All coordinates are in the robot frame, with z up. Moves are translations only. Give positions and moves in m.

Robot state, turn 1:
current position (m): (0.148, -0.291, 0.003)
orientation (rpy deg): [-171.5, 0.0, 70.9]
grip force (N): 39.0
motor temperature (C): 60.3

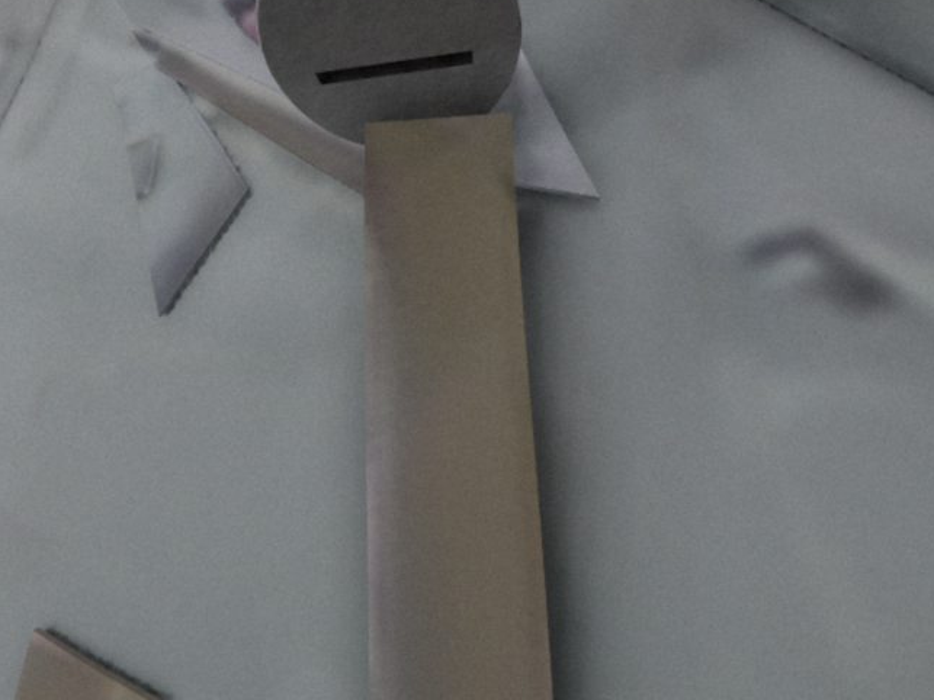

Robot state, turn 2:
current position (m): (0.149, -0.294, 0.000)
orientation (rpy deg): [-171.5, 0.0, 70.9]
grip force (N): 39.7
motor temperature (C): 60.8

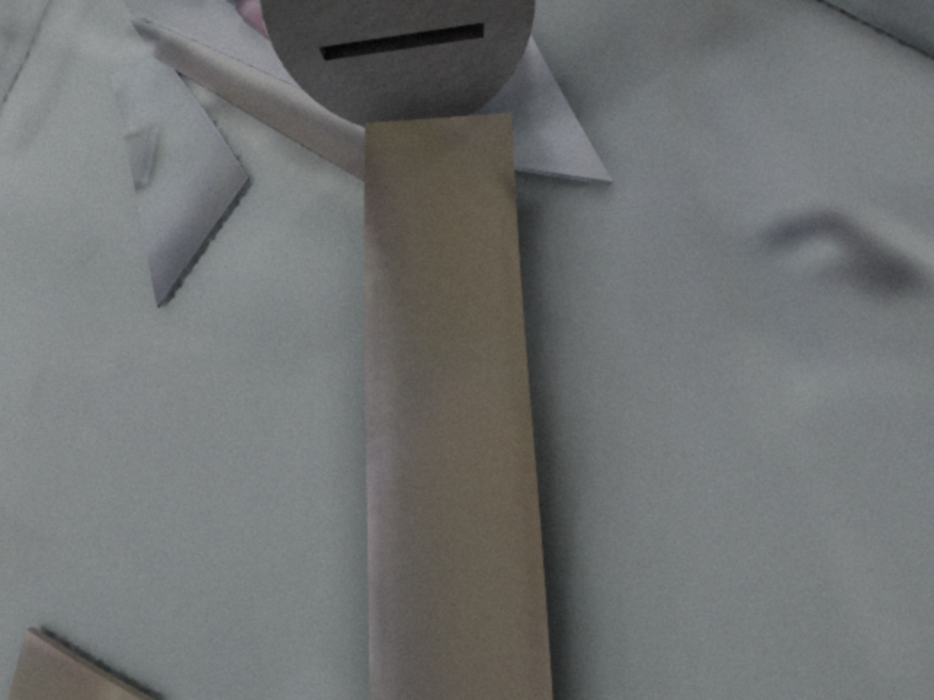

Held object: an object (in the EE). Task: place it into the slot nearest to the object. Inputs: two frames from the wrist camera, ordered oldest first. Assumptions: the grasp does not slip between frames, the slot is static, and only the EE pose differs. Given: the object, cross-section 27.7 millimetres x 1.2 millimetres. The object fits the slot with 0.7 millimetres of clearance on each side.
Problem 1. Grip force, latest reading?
39.7 N
